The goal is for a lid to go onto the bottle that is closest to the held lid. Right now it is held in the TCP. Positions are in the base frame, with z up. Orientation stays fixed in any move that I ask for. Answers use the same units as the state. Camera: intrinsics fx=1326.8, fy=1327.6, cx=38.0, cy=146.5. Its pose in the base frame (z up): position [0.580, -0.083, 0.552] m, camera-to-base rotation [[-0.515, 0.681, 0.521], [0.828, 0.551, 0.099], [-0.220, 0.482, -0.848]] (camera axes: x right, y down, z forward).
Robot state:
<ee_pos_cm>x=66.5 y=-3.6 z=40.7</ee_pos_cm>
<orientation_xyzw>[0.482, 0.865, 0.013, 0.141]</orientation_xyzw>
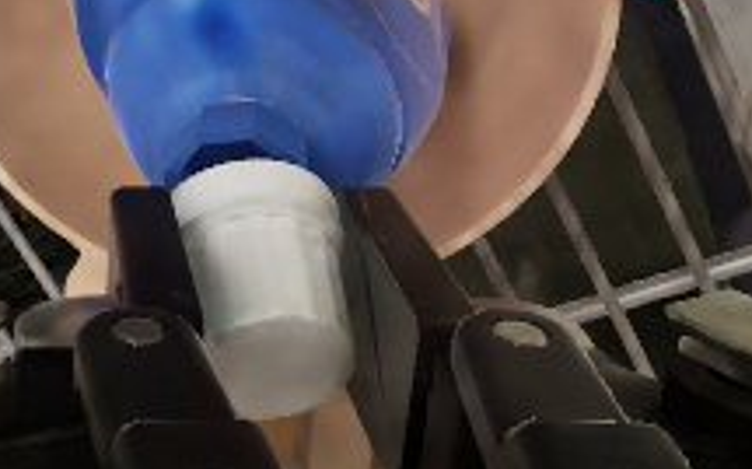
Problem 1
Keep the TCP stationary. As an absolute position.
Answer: x=66.5 y=-3.6 z=40.7

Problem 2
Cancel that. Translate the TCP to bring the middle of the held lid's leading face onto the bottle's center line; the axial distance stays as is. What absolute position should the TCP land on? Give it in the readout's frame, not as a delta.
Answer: x=66.6 y=-3.8 z=40.7
